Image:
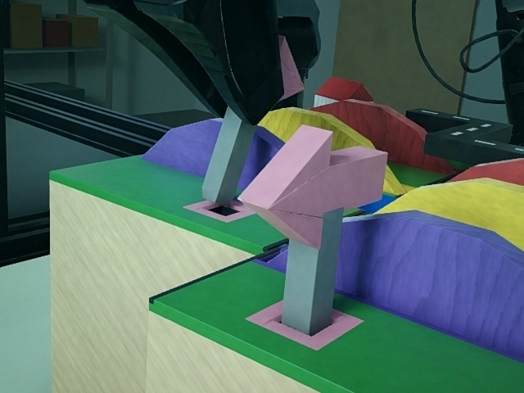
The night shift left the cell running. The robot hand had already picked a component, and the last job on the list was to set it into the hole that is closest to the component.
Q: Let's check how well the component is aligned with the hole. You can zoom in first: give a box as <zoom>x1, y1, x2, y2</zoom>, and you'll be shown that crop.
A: <zoom>150, 130, 260, 240</zoom>
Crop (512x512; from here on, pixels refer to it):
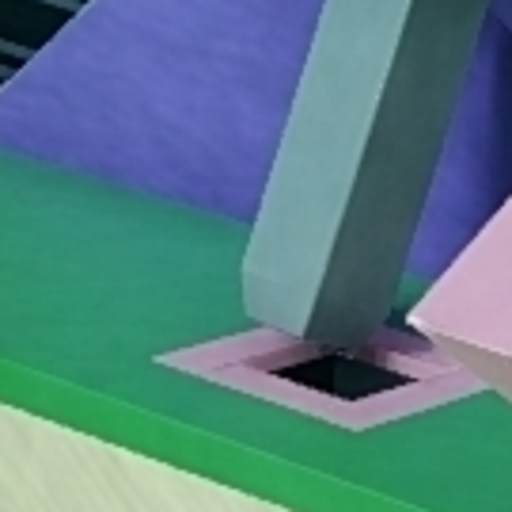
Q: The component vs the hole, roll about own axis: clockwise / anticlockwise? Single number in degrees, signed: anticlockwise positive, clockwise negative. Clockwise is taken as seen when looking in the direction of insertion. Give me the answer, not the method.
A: -5.0
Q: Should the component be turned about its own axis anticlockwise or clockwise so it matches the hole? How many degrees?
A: anticlockwise, 5.0 degrees
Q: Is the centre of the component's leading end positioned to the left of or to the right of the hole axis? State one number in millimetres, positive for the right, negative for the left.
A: -4
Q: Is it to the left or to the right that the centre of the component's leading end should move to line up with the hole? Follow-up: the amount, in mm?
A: right, 4 mm
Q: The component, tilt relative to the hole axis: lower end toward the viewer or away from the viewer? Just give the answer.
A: toward
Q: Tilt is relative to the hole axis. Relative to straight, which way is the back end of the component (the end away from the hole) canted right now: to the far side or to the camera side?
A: Far side
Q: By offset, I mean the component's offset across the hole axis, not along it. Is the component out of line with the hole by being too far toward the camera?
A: No
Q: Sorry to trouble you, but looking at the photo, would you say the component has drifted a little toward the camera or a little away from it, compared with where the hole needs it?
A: away
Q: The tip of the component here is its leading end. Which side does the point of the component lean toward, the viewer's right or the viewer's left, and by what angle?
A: The viewer's left, 14.0°
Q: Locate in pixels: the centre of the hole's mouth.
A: (343, 366)
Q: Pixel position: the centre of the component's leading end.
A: (301, 335)
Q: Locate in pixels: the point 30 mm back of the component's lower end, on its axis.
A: (405, 8)
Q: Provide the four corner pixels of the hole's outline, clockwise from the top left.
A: (242, 362), (336, 335), (443, 370), (350, 399)
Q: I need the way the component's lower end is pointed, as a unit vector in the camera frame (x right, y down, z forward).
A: [-0.31, 0.95, 0.05]
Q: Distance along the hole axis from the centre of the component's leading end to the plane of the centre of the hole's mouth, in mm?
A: 2 mm
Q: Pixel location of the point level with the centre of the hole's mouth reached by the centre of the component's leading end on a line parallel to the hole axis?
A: (300, 353)
